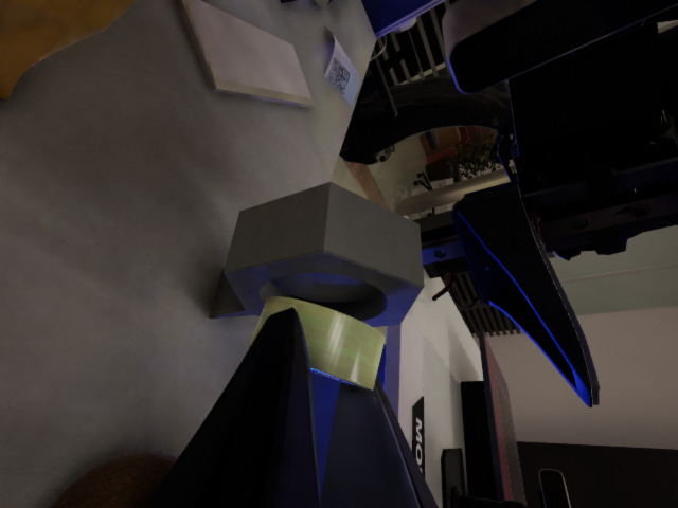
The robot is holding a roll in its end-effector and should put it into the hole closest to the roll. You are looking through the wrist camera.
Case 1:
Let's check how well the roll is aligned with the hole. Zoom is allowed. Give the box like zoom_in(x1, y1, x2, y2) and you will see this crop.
zoom_in(250, 160, 520, 430)
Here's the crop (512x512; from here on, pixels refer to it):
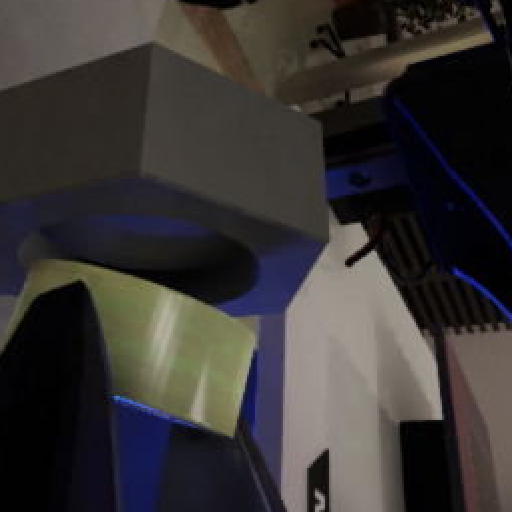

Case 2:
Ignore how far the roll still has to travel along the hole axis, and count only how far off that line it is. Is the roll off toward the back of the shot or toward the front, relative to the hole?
Toward the front

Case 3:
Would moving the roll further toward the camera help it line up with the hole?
No

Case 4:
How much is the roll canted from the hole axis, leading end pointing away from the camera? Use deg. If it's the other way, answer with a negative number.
-9.2

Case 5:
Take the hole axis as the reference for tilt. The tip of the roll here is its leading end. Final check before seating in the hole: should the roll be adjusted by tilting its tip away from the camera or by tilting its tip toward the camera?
It should be adjusted by tilting its tip 9.2° away from the camera.

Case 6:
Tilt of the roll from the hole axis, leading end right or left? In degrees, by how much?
13.5° right

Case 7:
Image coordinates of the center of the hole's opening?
(139, 270)

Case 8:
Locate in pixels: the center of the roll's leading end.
(143, 304)

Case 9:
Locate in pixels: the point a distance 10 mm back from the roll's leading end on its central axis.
(125, 355)

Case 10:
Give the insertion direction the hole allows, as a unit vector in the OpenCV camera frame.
[0.06, -0.86, 0.50]

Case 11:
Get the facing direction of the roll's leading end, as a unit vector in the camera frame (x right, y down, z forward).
[0.30, -0.88, 0.36]

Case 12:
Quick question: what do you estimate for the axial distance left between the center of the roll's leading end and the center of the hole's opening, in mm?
9.3

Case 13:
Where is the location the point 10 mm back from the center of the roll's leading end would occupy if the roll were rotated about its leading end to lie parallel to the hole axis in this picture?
(138, 356)

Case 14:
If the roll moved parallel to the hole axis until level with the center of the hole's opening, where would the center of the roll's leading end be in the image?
(146, 259)
